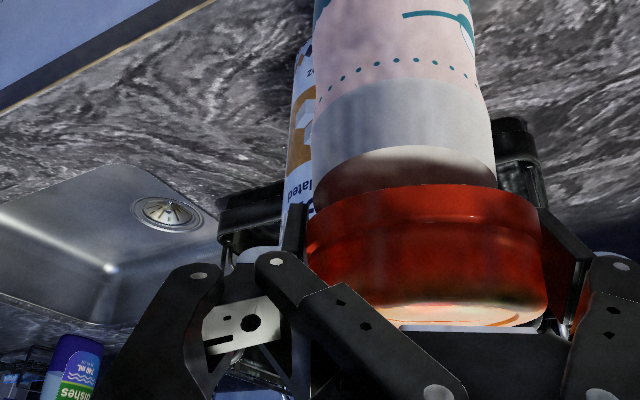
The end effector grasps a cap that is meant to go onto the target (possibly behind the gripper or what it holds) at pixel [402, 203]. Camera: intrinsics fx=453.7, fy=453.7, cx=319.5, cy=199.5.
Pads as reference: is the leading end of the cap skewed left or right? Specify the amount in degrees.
1° left
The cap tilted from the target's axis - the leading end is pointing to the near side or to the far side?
near side
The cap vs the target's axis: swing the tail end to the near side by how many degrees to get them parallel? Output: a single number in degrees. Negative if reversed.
9
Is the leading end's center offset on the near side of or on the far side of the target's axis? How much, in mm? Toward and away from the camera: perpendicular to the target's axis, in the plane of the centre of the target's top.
4.4 mm to the far side
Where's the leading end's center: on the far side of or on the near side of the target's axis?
far side
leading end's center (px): x=416, y=230
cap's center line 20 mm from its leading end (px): x=421, y=288
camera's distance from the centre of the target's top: 15.9 cm
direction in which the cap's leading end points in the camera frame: [0.00, -0.91, 0.41]
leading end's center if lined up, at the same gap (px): x=404, y=224
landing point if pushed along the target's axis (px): x=414, y=209
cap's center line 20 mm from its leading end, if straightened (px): x=421, y=285
